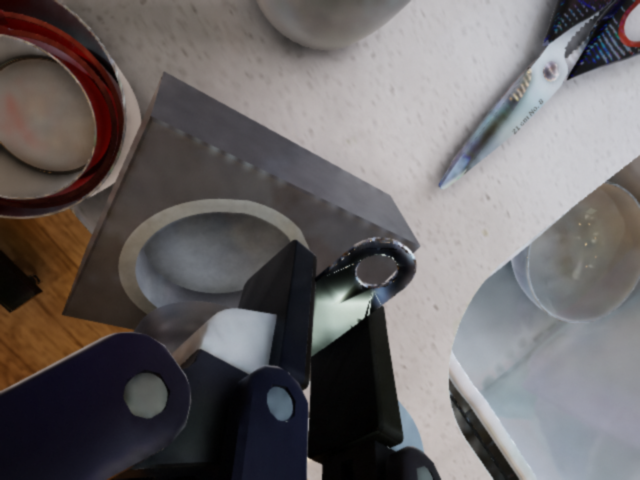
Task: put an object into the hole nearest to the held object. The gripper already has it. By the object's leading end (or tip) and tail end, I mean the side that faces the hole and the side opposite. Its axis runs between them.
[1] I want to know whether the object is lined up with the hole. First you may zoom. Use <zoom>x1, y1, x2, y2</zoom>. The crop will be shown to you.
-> <zoom>90, 110, 380, 400</zoom>
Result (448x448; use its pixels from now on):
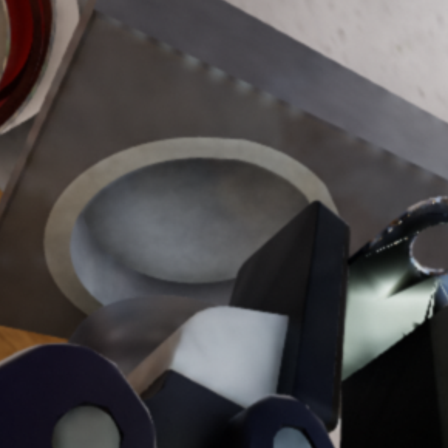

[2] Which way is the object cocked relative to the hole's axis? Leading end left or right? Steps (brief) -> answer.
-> Leading end at (182, 368)
10 mm back along its center line: (170, 405)
If it were straight, that would be at (181, 406)
The difference has a component of 10.9 px left
At about 4.64 px/mm, that's 10.9 / 4.64 = 2.3 mm
Its tail end leans asin(2.3 / 10) = 13° that way, so its leading end points right
So: right

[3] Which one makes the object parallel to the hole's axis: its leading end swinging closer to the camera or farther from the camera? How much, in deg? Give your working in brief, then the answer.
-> Leading end at (182, 368)
10 mm back along its center line: (170, 405)
If it were straight, that would be at (181, 406)
The difference has a component of 1.1 px closer to the camera
At about 2.46 px/mm, that's 1.1 / 2.46 = 0.4 mm
Its tail end leans asin(0.4 / 10) = 2° that way, so its leading end points farther from the camera
So: closer, 2 degrees

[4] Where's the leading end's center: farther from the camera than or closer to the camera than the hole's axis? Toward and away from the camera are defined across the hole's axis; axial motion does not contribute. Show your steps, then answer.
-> Leading end at (182, 368), hole at (203, 253)
Gap along the axis ≈ 12.7 mm
Pushed straight in, it lands at (182, 326)
Its miss has a component of 71.4 px farther from the camera
Scale that way ≈ 2.78 px/mm
Offset = 71.4 / 2.78 = 25.7 mm
So: farther
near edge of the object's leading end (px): (182, 293)
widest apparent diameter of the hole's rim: 251 px
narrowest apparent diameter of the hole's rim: 173 px
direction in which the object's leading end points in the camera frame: [0.02, -0.59, 0.81]
